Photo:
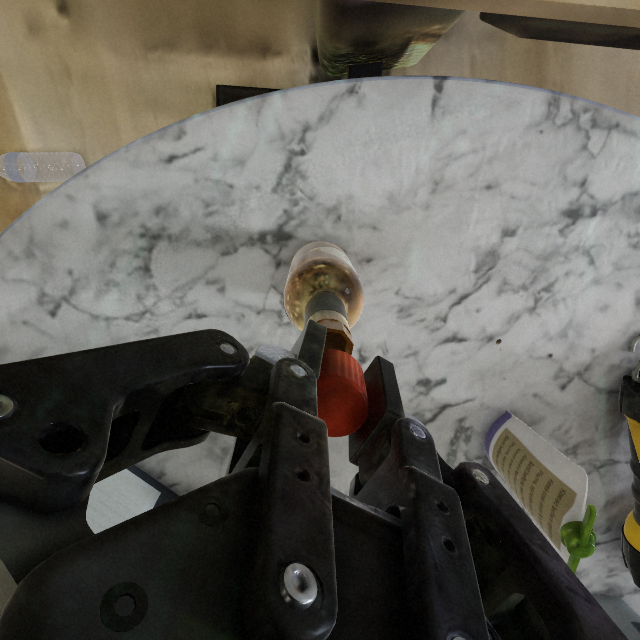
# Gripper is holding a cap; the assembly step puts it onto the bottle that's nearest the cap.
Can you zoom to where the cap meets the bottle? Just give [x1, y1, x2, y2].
[260, 300, 420, 460]
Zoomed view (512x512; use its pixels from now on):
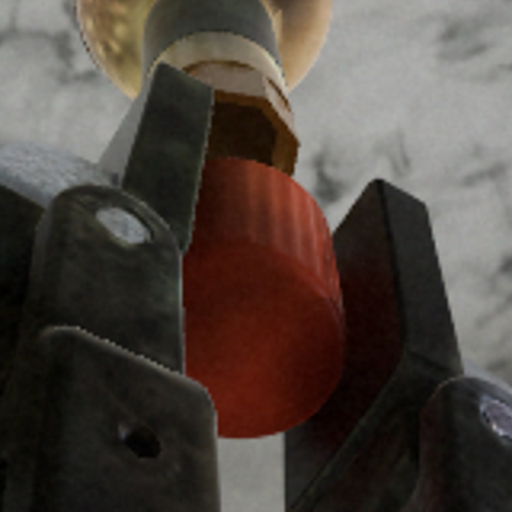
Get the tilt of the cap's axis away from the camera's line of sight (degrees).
31
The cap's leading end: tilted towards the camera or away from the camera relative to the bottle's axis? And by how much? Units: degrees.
6° towards
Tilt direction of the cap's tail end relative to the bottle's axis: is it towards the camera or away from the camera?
Away
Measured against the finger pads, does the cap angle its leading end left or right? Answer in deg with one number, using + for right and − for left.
-1
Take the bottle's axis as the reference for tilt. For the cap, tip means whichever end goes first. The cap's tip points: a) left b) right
b
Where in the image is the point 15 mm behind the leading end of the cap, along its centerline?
[228, 325]
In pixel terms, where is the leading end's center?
[232, 249]
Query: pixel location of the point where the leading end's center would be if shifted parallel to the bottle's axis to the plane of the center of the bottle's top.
[225, 184]
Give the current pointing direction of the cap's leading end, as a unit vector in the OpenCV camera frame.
[0.06, -0.39, 0.92]
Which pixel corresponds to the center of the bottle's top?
[224, 158]
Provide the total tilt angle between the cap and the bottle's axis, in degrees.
8
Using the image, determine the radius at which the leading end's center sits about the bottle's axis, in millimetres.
3.5
